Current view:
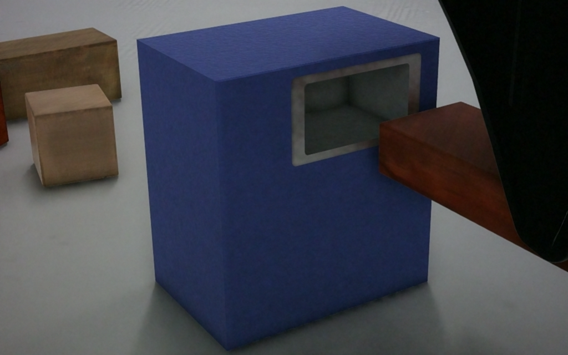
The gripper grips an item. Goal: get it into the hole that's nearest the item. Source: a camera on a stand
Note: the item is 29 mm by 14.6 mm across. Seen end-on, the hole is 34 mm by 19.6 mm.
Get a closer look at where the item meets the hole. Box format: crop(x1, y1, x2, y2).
crop(238, 0, 568, 330)
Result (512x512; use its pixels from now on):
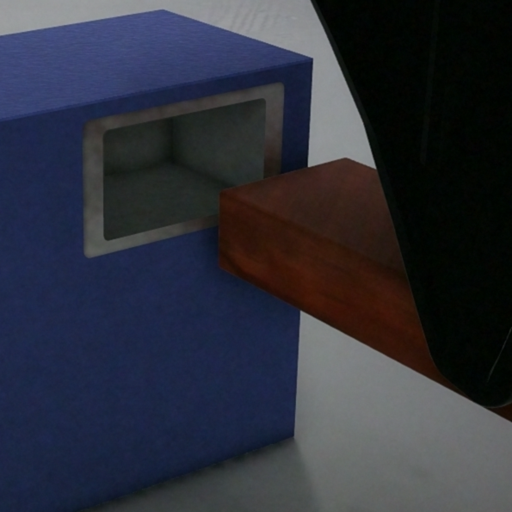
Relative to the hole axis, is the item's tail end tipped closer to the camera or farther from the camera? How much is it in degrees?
0 degrees
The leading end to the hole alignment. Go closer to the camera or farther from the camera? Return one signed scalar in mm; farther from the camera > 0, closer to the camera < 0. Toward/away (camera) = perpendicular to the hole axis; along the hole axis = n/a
-19.4
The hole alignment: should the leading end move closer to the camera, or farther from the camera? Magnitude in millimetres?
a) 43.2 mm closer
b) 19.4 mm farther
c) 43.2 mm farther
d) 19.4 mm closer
d
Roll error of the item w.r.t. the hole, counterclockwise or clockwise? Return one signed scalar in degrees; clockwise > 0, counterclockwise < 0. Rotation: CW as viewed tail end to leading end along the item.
-1
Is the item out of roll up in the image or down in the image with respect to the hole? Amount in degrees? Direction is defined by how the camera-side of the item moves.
Down, 1 degree
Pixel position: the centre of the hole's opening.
[186, 168]
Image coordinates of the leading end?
[282, 210]
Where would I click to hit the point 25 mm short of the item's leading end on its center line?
[380, 255]
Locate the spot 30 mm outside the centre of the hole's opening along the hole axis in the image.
[299, 220]
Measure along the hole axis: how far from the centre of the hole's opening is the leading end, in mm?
5.7 mm
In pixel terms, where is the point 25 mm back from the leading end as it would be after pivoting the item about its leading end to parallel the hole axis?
[379, 255]
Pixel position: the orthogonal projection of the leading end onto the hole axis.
[206, 177]
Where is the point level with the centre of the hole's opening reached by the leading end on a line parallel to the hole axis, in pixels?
[261, 201]
